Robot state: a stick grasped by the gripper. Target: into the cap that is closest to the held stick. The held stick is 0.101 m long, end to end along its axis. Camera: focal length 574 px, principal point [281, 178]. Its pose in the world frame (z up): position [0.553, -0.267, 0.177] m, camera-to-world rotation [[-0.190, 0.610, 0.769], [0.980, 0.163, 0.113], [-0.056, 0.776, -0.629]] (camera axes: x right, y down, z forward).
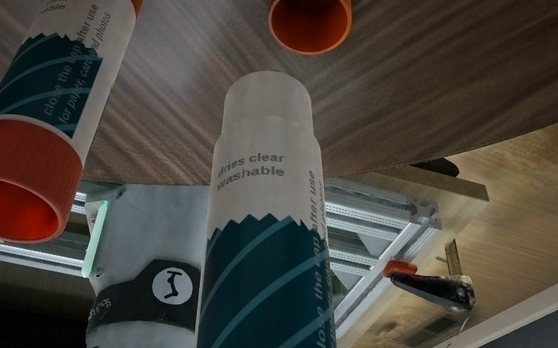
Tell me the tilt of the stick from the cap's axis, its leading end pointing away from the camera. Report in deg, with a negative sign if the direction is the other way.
5
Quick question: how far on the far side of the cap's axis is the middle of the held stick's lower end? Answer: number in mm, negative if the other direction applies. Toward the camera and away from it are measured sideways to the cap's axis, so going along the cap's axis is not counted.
0
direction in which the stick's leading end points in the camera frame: [-0.01, -0.72, 0.69]
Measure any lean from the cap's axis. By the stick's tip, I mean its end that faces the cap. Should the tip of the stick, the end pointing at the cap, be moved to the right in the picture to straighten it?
Yes
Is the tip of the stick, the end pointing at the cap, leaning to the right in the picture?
No
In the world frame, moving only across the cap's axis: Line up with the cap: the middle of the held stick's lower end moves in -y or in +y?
+y
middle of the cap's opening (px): [309, 21]
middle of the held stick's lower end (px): [268, 97]
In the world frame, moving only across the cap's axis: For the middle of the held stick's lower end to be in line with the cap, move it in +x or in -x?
-x
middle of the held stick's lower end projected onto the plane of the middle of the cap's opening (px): [276, 19]
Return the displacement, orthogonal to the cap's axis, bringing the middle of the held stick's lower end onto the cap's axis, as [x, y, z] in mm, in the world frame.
[-1.5, 10.3, 0.0]
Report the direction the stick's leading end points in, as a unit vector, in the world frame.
[0.09, -0.05, -0.99]
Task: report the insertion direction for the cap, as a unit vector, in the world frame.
[0.00, 0.00, -1.00]
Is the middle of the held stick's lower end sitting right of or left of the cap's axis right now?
left
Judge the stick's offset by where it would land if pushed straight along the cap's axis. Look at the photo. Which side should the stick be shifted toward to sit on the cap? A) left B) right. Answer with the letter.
B
